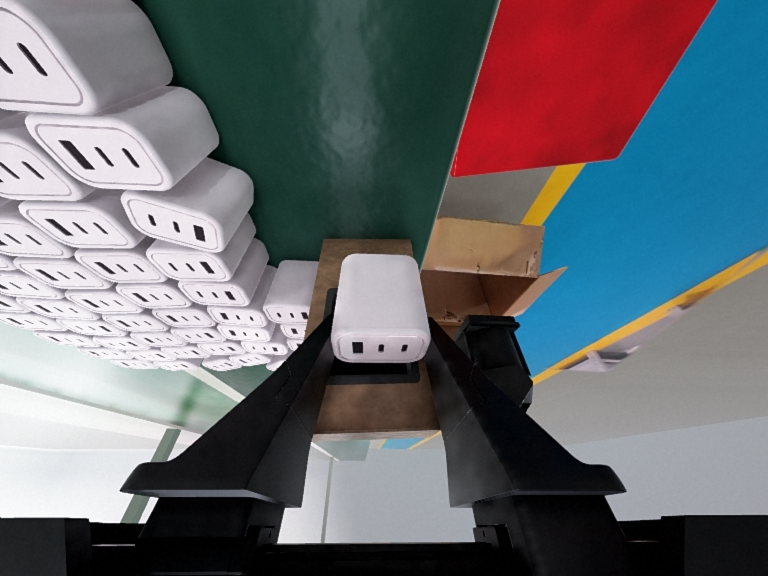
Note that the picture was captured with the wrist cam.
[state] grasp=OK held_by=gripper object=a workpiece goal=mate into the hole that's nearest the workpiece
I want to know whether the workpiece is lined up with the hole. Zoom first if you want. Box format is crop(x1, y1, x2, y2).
crop(280, 180, 490, 390)
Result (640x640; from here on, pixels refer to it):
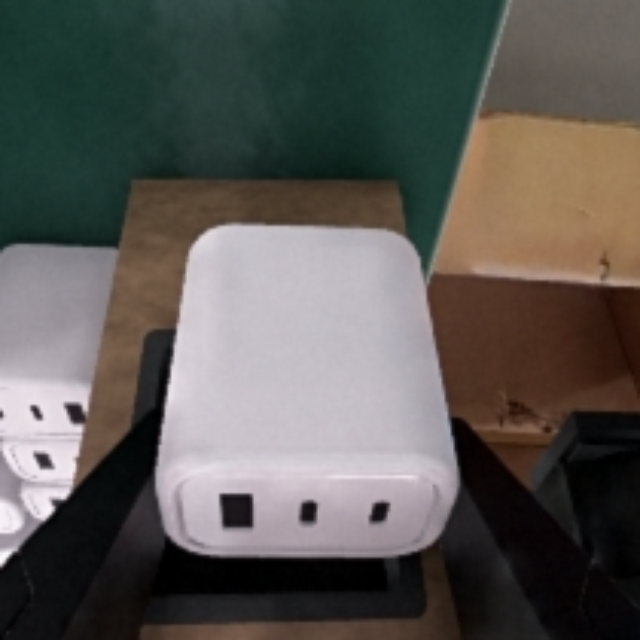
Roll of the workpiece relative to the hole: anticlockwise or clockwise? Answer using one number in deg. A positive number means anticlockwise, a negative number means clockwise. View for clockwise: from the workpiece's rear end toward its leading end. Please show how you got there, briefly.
Across its leading end, its midline runs from (206, 429) to (395, 431)
Matched to the hole, that would run from (206, 430) to (394, 430)
So it's rolled about 1° clockwise
Answer: -1
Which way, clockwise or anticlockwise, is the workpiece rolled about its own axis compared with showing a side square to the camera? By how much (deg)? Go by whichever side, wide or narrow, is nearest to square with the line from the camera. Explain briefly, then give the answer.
Across its leading end, its midline runs from (206, 429) to (395, 431)
Square to the camera, that would run from (207, 423) to (395, 437)
So it's rolled about 4° anticlockwise
Answer: 4° anticlockwise
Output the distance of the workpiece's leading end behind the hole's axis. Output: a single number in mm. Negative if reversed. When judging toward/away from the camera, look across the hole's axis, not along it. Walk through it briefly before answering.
Leading end at (301, 430), hole at (268, 454)
Gap along the axis ≈ 10.4 mm
Pushed straight in, it lands at (300, 457)
Its miss has a component of 2.7 px toward the viewer
Scale that way ≈ 4.42 px/mm
Offset = 2.7 / 4.42 = 0.6 mm
Answer: -0.6
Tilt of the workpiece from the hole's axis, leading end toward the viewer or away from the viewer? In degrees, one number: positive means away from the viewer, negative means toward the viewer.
-4
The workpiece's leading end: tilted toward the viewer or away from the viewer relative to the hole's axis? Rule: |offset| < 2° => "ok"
toward
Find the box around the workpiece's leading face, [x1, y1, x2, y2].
[193, 328, 410, 560]
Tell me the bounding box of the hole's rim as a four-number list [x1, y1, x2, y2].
[130, 345, 401, 596]
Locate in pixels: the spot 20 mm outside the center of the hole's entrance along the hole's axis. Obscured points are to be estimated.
(266, 400)
